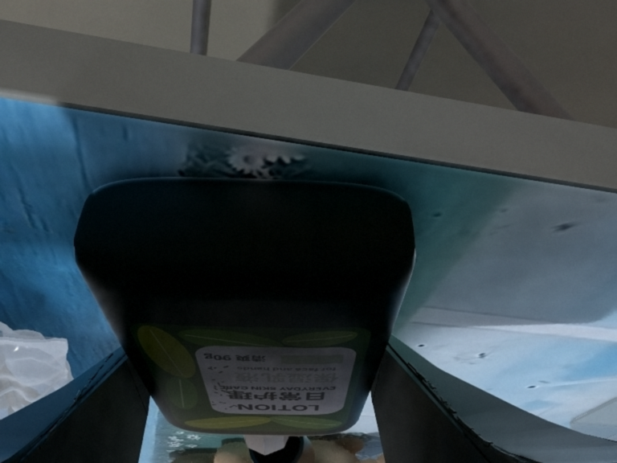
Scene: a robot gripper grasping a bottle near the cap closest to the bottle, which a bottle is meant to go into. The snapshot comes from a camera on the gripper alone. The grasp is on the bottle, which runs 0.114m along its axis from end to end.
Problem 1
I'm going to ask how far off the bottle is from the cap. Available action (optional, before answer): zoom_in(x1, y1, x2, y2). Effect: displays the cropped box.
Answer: zoom_in(180, 263, 380, 463)
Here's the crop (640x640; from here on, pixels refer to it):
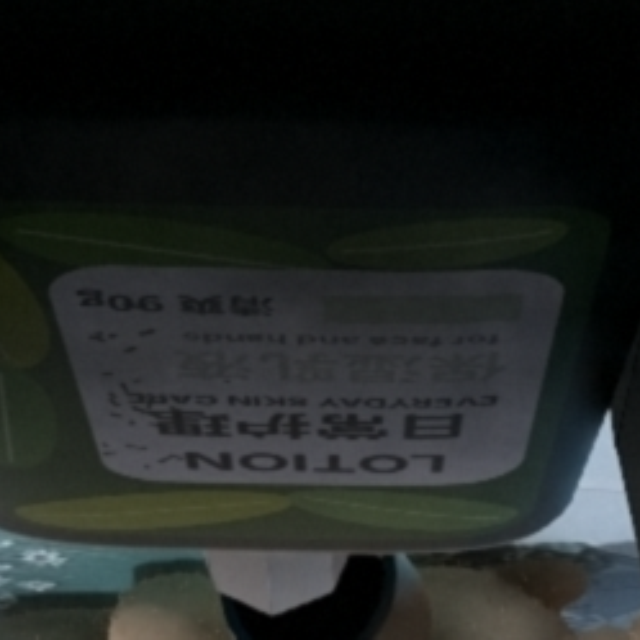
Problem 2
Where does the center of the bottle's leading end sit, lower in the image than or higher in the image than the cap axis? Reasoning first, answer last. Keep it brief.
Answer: Leading end at [277, 531], cap at [307, 577]
Gap along the axis ≈ 27.3 mm
Pushed straight in, it lands at [332, 594]
Its miss has a component of 18.4 px down in the image
Scale that way ≈ 8.98 px/mm
Offset = 18.4 / 8.98 = 2.0 mm
Answer: lower
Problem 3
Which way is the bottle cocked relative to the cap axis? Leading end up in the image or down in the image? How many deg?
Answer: 2° down
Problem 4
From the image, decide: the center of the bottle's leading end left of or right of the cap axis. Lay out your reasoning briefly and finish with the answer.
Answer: Leading end at [277, 531], cap at [307, 577]
Gap along the axis ≈ 27.3 mm
Pushed straight in, it lands at [332, 594]
Its miss has a component of 25.7 px right
Scale that way ≈ 8.46 px/mm
Offset = 25.7 / 8.46 = 3.0 mm
Answer: right
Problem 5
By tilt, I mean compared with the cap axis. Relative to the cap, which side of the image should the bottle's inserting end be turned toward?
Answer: Right
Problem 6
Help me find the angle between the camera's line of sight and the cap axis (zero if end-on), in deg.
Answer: 19
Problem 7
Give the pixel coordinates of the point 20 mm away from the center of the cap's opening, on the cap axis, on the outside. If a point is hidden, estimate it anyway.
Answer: [266, 531]
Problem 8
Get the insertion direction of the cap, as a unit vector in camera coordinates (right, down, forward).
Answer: [0.17, 0.55, 0.82]
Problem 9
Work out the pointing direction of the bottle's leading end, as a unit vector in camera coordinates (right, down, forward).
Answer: [-0.03, 0.58, 0.81]
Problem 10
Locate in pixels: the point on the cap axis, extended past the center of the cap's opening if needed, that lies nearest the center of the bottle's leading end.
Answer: [249, 512]
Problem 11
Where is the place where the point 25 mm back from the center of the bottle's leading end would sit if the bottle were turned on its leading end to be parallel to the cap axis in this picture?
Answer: [213, 458]
